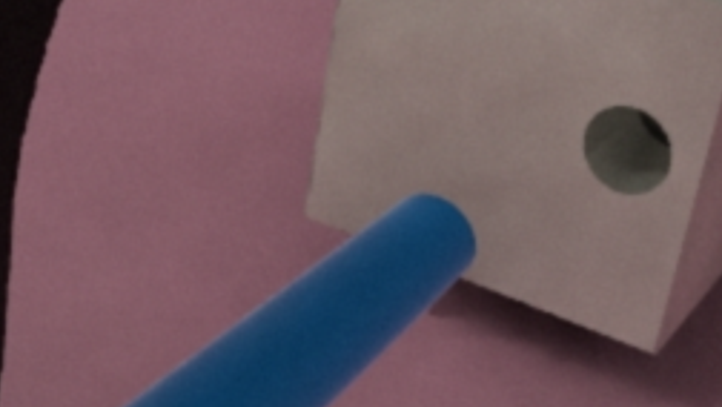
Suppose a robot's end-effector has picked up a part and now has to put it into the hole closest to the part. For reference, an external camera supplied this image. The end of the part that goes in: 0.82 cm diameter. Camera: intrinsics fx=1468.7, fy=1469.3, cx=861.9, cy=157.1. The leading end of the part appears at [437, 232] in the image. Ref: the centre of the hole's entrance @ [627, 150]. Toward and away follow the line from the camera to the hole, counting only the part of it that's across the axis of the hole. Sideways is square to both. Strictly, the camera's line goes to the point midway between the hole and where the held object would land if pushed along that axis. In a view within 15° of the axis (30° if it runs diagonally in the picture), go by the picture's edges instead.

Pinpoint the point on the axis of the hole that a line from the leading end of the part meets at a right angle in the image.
[498, 257]
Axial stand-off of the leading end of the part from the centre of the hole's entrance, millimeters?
27.6 mm
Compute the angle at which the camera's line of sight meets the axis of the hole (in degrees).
30°
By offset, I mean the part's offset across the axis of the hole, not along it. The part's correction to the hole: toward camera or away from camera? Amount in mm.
Toward camera, 3.1 mm.
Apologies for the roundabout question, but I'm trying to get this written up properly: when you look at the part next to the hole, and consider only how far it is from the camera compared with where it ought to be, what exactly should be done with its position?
Move it closer to the camera
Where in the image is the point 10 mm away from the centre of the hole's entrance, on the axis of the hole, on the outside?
[586, 184]
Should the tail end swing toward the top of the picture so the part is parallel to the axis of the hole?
Yes
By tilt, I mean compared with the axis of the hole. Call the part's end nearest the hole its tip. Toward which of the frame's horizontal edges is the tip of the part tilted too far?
Toward the top edge
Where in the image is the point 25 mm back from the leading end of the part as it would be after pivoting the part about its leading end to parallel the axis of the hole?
[251, 369]
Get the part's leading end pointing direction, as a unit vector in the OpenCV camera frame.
[0.24, -0.38, 0.89]
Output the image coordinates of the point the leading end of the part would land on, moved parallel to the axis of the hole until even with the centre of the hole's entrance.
[576, 130]
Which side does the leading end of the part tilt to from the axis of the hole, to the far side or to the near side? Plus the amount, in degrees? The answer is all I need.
Near side, 3°
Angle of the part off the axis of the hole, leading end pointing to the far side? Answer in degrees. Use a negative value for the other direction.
-3
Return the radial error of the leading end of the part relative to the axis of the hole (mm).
5.6 mm
